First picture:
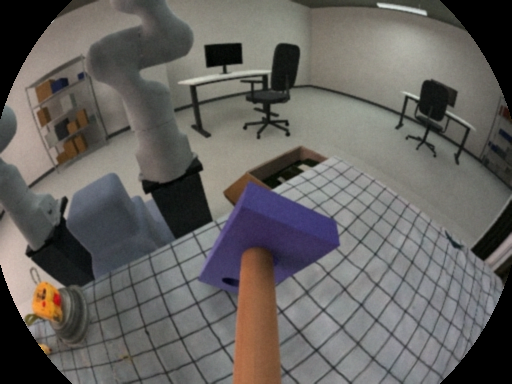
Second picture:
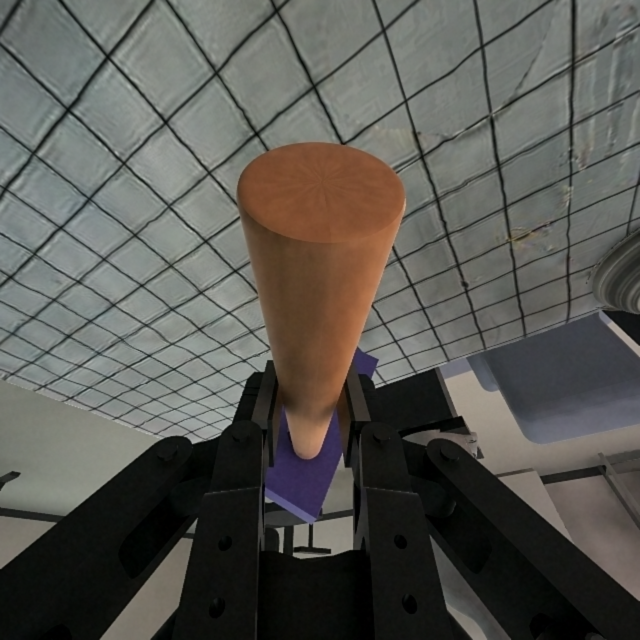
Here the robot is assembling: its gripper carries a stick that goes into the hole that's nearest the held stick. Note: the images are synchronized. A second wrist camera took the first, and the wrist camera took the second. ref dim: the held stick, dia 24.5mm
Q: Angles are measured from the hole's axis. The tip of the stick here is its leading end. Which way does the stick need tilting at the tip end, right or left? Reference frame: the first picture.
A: Right

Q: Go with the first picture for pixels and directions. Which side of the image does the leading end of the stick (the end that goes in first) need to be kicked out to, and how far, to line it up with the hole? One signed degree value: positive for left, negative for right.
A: -8°

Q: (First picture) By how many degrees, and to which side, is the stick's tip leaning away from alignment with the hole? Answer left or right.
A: 8 degrees, left

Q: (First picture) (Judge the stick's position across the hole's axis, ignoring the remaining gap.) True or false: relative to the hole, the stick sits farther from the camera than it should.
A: False

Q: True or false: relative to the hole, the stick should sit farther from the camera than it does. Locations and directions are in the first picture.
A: True

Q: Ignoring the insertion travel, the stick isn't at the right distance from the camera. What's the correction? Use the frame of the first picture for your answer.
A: Move it farther from the camera.

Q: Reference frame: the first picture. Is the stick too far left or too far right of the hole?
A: left

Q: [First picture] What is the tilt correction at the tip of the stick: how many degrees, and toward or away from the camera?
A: 14° toward the camera
